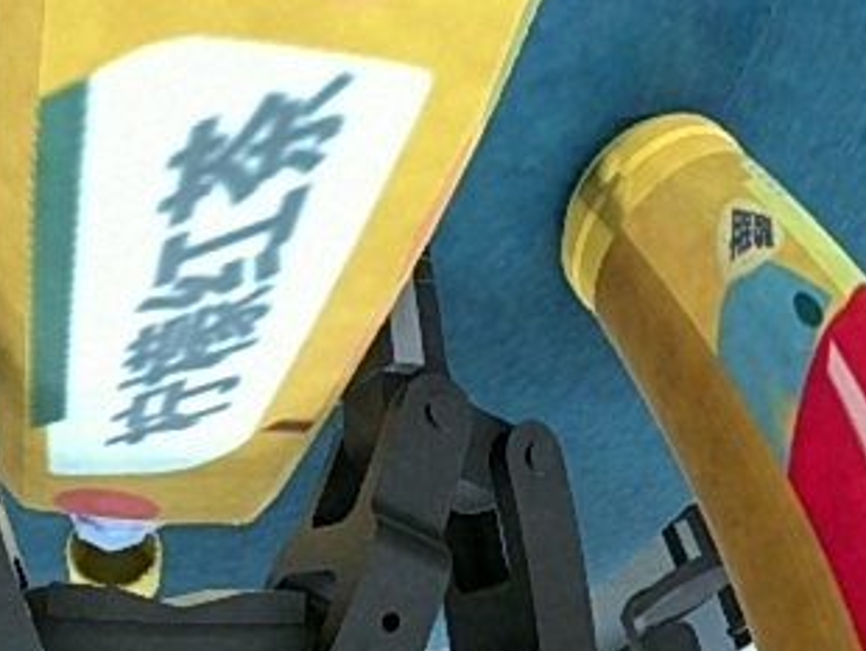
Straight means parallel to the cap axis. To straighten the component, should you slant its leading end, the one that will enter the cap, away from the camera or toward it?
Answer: toward

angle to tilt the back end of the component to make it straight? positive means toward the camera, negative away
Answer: -3°

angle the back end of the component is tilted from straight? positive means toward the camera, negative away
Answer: +3°

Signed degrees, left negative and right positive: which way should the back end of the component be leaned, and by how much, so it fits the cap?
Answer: -8°
